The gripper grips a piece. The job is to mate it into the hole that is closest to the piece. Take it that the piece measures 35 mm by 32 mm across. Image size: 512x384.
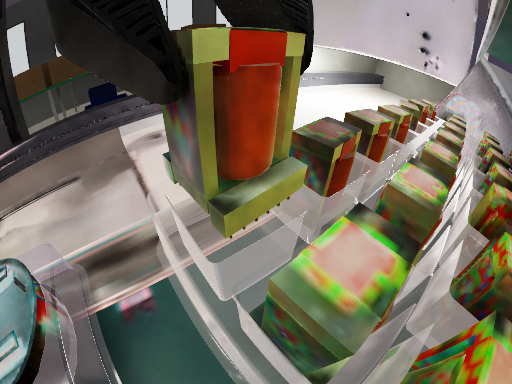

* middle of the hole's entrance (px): (232, 199)
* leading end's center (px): (232, 191)
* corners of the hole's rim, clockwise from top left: (162, 190), (246, 159), (312, 208), (210, 266)
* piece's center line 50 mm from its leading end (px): (232, 36)
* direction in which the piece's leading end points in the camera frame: [-0.05, 0.74, 0.67]
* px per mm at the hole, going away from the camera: 1.8
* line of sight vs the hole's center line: 49 deg
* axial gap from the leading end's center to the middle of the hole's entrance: 3.4 mm
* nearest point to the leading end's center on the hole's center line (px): (232, 191)
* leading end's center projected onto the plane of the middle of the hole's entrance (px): (232, 199)
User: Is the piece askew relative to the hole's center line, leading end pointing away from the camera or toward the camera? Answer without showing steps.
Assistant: away
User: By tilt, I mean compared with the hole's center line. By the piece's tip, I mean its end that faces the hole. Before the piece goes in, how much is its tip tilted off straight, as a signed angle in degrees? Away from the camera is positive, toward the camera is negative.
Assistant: +3°
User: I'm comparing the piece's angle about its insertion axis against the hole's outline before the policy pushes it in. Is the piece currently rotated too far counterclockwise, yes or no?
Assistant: Yes.
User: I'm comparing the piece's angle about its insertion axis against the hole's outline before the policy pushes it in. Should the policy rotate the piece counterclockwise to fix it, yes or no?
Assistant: No.
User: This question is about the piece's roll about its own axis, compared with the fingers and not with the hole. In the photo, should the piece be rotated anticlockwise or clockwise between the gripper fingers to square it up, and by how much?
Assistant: It should be rotated 5° clockwise between the fingers.
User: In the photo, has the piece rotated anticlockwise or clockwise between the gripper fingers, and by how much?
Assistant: It has rotated 5° anticlockwise between the fingers.
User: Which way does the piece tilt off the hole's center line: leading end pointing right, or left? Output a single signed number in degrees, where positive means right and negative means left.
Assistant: -1
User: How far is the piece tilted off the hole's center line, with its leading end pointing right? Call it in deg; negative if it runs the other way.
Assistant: -1
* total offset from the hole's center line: 0.0 mm
